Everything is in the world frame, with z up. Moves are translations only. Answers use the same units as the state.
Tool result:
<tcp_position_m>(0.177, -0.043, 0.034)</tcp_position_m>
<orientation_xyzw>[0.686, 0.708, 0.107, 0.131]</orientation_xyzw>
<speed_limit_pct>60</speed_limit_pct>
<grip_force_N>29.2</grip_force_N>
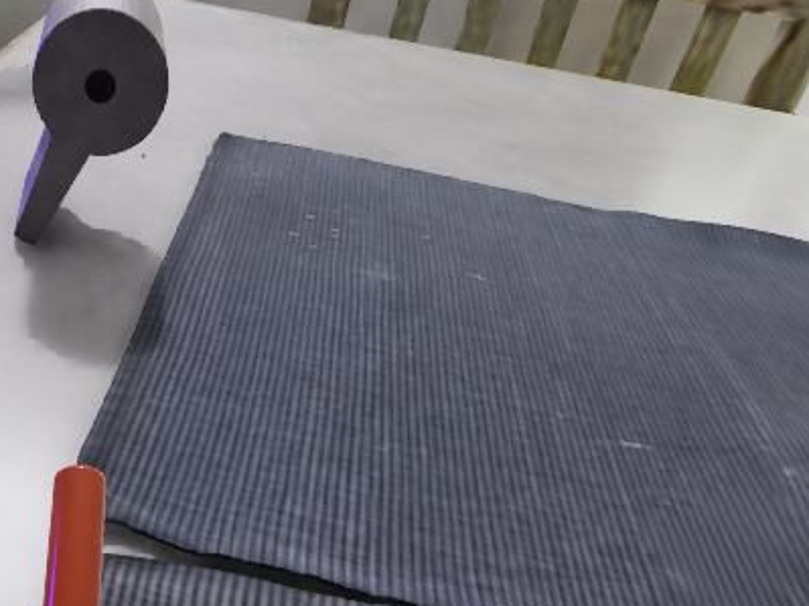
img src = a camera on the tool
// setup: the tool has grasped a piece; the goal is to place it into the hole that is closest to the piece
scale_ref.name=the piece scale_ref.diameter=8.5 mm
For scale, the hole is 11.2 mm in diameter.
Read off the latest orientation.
[0.686, 0.708, 0.107, 0.131]
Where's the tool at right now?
(0.177, -0.043, 0.034)
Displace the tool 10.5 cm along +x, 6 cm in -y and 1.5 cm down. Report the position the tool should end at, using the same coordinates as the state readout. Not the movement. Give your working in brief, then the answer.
Now at (0.177, -0.043, 0.034)
Move by (0.105, -0.060, -0.015)
x: 0.177 + 0.105 = 0.282
y: -0.043 - 0.060 = -0.103
z: 0.034 - 0.015 = 0.019
=> (0.282, -0.103, 0.019)
